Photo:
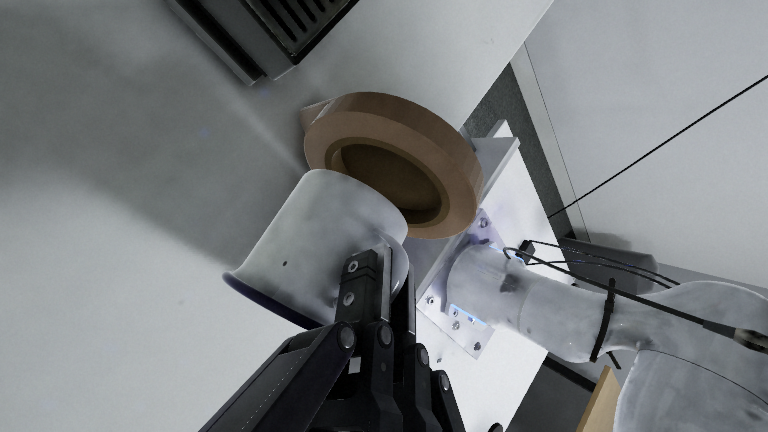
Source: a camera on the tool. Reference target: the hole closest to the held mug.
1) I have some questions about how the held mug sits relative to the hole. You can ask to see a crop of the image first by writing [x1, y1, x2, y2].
[220, 0, 540, 320]
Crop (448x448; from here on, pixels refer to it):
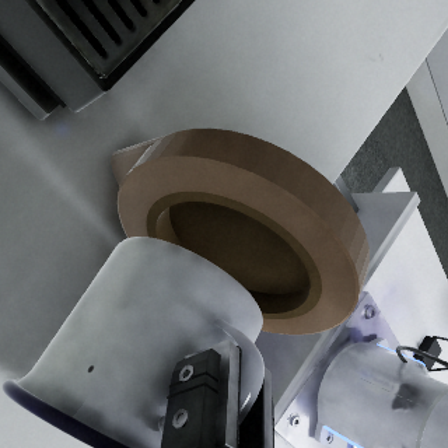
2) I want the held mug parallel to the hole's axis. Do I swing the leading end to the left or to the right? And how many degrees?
0°
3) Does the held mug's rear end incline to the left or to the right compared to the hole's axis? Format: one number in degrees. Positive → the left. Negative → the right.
0
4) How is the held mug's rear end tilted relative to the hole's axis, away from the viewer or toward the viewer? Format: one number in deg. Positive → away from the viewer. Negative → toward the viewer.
7
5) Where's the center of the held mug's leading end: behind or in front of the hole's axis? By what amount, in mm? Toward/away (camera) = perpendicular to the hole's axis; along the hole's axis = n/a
Behind, 8.4 mm
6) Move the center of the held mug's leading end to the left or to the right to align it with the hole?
Right
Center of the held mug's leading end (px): [193, 283]
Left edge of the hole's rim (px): [156, 223]
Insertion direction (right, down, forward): [0.41, -0.80, 0.44]
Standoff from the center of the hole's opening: 15.0 mm
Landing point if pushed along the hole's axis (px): [206, 261]
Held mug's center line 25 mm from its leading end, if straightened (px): [169, 325]
